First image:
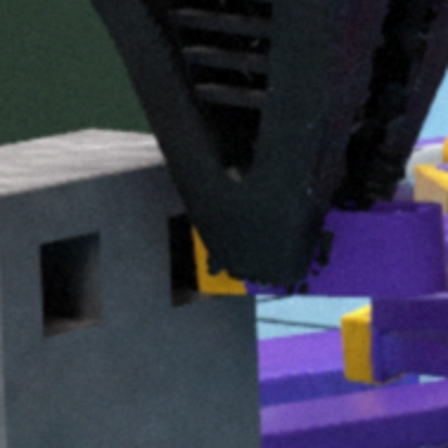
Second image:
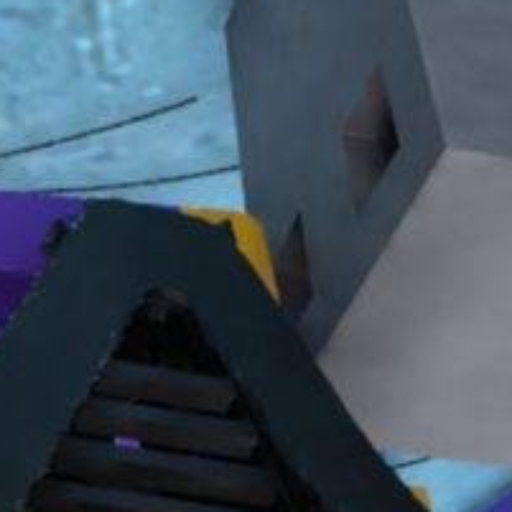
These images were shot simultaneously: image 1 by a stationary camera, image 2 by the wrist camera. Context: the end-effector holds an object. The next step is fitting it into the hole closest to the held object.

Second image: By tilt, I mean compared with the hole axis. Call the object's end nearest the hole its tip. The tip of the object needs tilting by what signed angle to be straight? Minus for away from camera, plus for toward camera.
+3°
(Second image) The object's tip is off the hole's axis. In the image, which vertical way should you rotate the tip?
Down
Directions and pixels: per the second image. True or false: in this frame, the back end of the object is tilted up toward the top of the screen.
False
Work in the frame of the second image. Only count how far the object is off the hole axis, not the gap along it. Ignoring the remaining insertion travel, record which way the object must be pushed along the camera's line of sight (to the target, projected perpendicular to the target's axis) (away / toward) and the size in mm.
Away, 3.0 mm
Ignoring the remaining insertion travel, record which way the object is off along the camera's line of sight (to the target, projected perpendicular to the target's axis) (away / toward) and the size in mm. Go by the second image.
Toward, 3.0 mm
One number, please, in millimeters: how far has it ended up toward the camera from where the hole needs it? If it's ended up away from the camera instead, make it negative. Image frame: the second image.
+3.0 mm
